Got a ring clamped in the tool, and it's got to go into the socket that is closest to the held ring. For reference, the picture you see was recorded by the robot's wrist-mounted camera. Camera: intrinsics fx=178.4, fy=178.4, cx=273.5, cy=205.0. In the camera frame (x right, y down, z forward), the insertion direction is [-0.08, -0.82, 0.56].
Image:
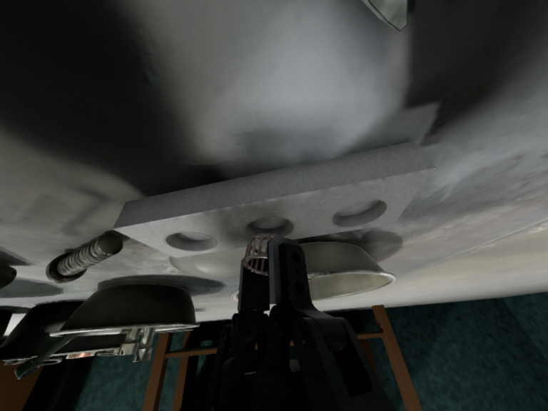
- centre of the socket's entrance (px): (269, 229)
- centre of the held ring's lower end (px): (270, 244)
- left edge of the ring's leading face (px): (248, 242)
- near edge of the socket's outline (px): (268, 217)
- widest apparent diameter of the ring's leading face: 44 px
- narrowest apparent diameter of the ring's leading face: 21 px
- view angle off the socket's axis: 63 deg
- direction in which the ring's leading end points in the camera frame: [0.12, -0.76, 0.64]
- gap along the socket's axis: 11.6 mm
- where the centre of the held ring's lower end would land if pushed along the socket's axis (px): (269, 230)
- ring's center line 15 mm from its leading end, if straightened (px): (271, 264)
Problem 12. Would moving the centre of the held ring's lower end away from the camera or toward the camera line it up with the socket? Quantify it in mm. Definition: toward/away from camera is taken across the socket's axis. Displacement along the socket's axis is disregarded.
toward, 2.0 mm
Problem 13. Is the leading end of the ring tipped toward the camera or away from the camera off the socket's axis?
away
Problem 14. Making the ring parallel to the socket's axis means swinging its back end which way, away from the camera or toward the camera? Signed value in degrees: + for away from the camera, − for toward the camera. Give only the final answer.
6
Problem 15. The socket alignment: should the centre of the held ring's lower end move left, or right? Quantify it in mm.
right, 0.5 mm
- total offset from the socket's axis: 2.1 mm
